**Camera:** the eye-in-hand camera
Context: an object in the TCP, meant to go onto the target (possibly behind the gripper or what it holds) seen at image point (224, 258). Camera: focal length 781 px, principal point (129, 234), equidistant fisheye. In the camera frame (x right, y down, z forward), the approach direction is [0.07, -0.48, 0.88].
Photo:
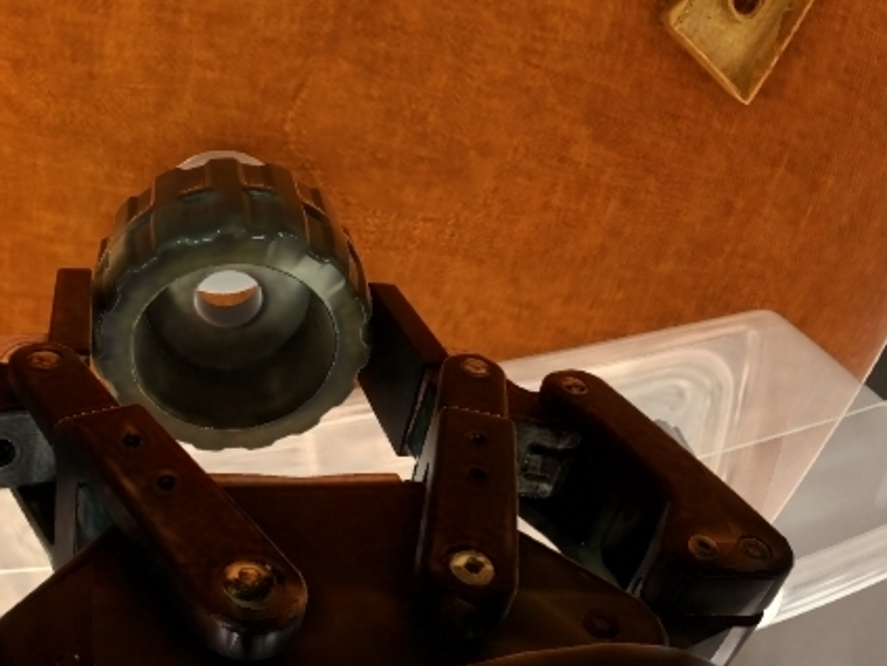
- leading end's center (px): (226, 276)
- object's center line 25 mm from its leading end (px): (232, 340)
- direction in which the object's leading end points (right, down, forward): [0.05, -0.47, 0.88]
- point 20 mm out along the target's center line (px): (228, 305)
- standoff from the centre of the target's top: 4.7 mm
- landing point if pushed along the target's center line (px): (225, 266)
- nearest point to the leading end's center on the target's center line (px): (225, 268)
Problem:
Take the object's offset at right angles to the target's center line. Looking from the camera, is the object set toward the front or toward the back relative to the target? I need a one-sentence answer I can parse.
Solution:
It is set toward the back.
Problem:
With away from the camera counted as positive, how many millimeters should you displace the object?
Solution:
-2.3 mm
